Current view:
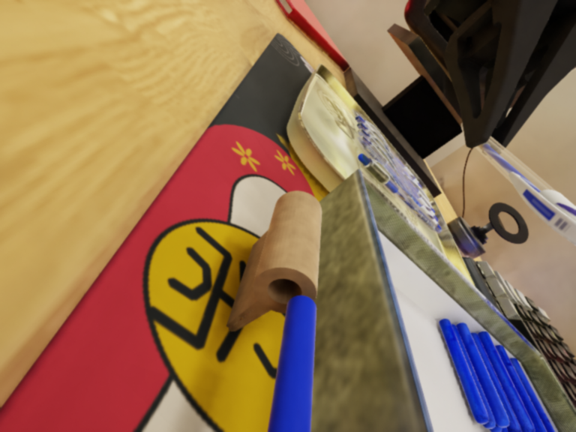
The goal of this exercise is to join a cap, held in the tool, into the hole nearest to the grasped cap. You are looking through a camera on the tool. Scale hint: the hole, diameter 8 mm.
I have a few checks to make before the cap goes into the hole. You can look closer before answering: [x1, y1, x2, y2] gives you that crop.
[220, 230, 420, 430]
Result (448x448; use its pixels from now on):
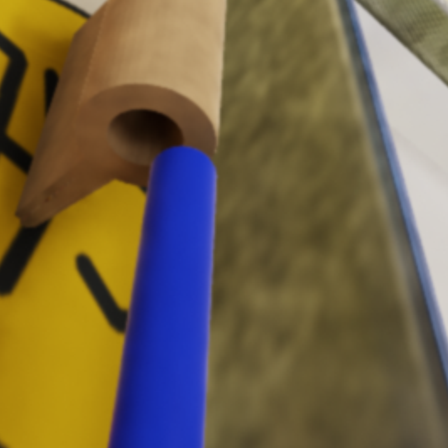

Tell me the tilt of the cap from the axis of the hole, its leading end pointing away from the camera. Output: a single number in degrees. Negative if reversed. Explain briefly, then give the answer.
If it were straight, the cap would be seen about 48° from end-on
It's seen about 44° from end-on
Its tail end leans 48 - 44 = 4° nearer to the camera, so its leading end points further from the camera
Answer: 4
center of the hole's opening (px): (145, 138)
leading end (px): (183, 169)
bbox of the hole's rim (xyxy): [106, 109, 183, 165]
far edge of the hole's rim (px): (141, 165)
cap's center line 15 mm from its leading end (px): (170, 300)
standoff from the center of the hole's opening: 3.6 mm
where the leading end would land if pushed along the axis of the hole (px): (186, 143)
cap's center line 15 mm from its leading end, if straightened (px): (168, 308)
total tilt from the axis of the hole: 4 degrees
